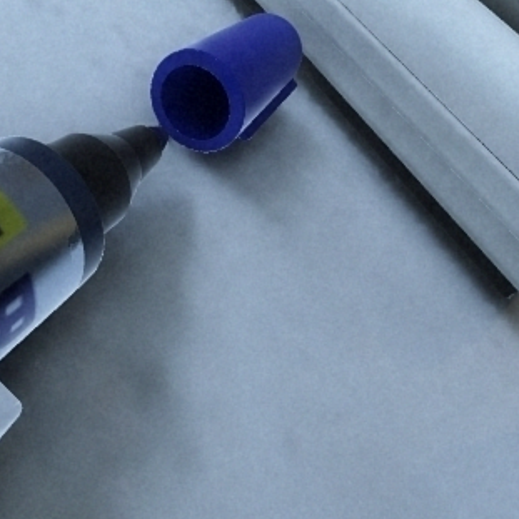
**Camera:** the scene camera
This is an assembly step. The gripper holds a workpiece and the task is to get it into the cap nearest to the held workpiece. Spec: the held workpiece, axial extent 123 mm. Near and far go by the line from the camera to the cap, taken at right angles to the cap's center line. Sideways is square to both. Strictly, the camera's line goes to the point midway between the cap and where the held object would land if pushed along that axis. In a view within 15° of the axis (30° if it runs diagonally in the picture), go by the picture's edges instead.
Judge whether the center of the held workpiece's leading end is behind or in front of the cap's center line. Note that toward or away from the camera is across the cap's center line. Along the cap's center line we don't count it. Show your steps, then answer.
Leading end at (164, 132), cap at (194, 103)
Gap along the axis ≈ 9.1 mm
Pushed straight in, it lands at (191, 112)
Its miss has a component of 6.9 px away from the viewer
Scale that way ≈ 4.68 px/mm
Offset = 6.9 / 4.68 = 1.5 mm
=> behind
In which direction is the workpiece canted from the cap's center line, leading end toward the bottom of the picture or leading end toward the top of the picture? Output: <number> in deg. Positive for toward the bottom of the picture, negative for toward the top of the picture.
2
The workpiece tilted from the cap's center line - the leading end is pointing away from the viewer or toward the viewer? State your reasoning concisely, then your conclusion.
Leading end at (164, 132)
30 mm back along its center line: (40, 211)
If it were straight, that would be at (31, 232)
The difference has a component of 17.4 px toward the viewer
At about 4.53 px/mm, that's 17.4 / 4.53 = 3.8 mm
Its rear end leans asin(3.8 / 30) = 7° that way, so its leading end points away from the viewer
=> away
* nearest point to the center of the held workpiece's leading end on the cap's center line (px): (166, 123)
